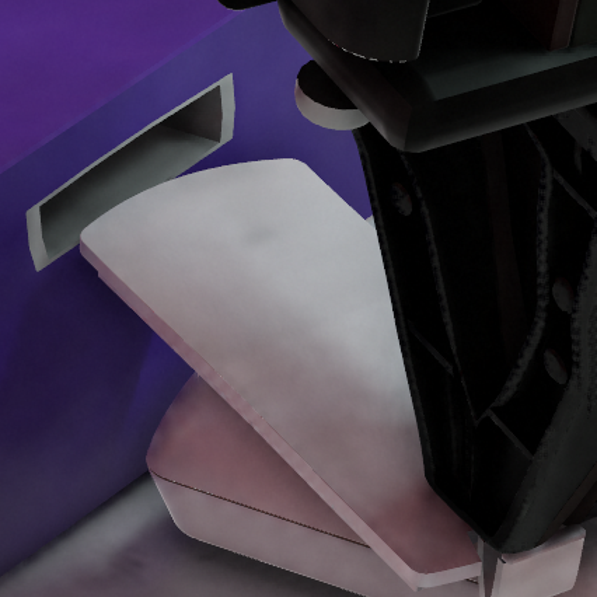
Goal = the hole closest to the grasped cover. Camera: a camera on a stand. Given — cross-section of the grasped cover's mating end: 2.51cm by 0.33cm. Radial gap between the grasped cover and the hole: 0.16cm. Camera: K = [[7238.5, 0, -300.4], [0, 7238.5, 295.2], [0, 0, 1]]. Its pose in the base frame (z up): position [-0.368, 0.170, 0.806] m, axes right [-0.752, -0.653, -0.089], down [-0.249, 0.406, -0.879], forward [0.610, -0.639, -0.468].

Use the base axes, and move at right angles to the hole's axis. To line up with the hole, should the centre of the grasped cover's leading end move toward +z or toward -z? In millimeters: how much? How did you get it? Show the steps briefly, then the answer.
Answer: Move toward the bottom of the picture ≈ -0.6 mm, along [0.00, 0.56, -0.83]
Move away from the viewer ≈ 0.1 mm, along [0.00, -0.83, -0.56]
z: -0.6 × -0.83 + 0.1 × -0.56 = 0.4 mm
Answer: +z, 0.4 mm

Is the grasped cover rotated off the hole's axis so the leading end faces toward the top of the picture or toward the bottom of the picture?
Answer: up

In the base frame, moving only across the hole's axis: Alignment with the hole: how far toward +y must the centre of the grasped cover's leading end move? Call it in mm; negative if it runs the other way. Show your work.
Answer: Move toward the bottom of the picture ≈ -0.6 mm, along [0.00, 0.56, -0.83]
Move away from the viewer ≈ 0.1 mm, along [0.00, -0.83, -0.56]
y: -0.6 × 0.56 + 0.1 × -0.83 = -0.4 mm
Answer: -0.4

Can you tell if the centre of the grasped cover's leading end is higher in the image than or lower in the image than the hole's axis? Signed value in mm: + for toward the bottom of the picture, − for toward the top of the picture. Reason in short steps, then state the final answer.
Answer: Leading end at [172, 189], hole at [133, 170]
Gap along the axis ≈ 5.1 mm
Pushed straight in, it lands at [130, 176]
Its miss has a component of 6.3 px toward the bottom of the picture
Scale that way ≈ 10.41 px/mm
Offset = 6.3 / 10.41 = 0.6 mm
Answer: 0.6

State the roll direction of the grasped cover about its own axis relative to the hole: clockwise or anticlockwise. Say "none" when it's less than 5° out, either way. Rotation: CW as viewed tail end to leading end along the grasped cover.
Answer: none

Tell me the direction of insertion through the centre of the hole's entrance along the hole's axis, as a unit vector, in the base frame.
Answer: [1.00, 0.00, 0.00]

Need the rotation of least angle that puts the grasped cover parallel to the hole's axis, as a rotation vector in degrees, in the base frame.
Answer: [0, 11, 20]

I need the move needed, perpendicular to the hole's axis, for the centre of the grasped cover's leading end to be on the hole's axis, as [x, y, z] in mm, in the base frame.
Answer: [0.0, -0.4, 0.4]

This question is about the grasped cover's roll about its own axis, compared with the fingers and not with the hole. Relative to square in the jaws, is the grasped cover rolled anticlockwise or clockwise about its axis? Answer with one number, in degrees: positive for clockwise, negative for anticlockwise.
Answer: -3

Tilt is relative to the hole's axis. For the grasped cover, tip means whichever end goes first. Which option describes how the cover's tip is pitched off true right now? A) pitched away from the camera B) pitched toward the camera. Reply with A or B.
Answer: A
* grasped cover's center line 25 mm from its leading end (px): [315, 328]
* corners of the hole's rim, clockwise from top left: [38, 203], [219, 81], [224, 139], [44, 262]
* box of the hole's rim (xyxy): [38, 81, 224, 262]
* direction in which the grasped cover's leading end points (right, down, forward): [-0.49, -0.53, 0.69]
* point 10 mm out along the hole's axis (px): [215, 195]
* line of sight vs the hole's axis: 55°
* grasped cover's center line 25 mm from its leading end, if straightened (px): [383, 253]
